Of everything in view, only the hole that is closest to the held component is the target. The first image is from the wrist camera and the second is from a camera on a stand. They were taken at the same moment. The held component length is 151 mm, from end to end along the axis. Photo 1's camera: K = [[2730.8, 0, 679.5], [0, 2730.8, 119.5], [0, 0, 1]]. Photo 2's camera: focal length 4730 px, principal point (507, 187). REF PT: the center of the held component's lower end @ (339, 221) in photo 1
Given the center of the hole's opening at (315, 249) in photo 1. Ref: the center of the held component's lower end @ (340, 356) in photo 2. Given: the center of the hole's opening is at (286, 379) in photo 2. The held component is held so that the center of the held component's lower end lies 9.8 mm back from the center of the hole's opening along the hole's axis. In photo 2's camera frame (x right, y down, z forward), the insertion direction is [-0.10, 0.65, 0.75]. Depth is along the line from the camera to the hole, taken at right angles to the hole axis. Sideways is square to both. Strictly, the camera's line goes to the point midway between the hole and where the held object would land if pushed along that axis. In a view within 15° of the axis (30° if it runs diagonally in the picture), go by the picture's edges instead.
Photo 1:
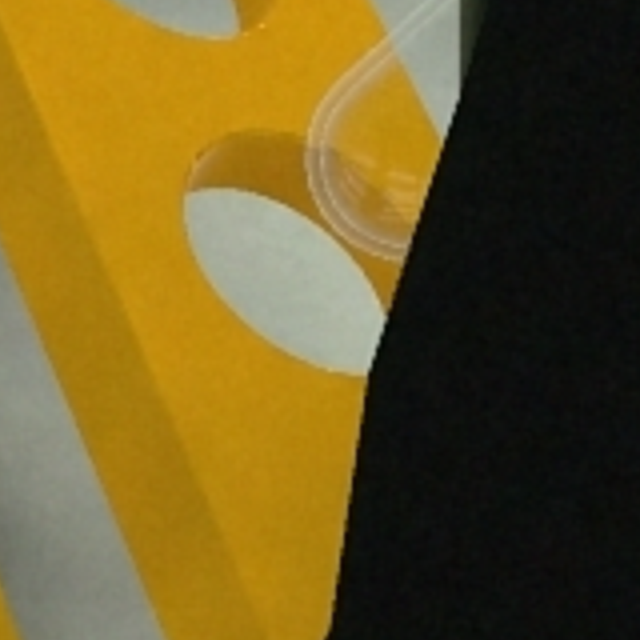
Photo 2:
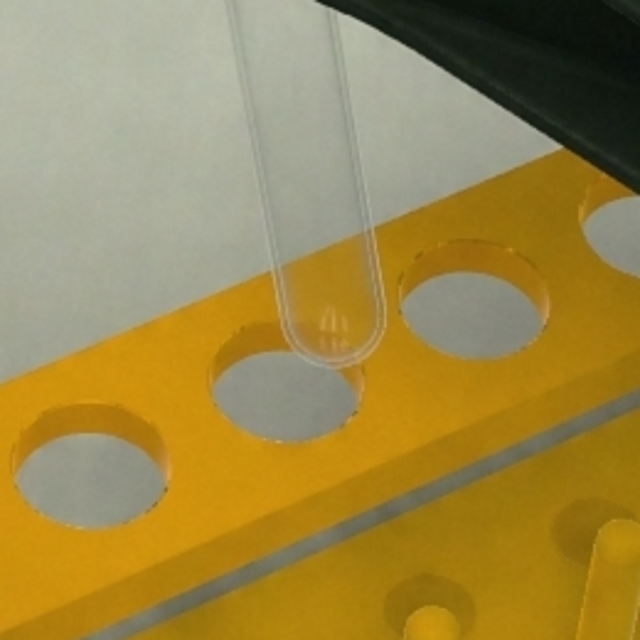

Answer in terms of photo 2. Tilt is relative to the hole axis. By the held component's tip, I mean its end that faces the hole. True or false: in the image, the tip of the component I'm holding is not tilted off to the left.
True

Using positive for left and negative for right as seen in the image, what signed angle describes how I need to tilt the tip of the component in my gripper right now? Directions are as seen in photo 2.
12.4°

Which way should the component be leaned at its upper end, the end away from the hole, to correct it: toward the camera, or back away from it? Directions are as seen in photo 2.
Toward the camera

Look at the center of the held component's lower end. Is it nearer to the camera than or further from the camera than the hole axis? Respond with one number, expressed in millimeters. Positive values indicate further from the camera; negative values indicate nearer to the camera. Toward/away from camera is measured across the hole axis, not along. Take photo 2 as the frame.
-2.7

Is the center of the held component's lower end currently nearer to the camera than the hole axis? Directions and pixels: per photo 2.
Yes
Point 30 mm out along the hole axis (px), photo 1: (535, 0)
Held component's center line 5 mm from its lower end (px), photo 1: (387, 178)
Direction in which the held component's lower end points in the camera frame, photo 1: [-0.72, 0.63, 0.28]
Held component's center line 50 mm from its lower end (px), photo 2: (291, 70)
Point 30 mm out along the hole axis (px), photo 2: (299, 244)
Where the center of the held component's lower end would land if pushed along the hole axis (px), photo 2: (335, 399)
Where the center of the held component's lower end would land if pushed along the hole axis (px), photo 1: (270, 299)
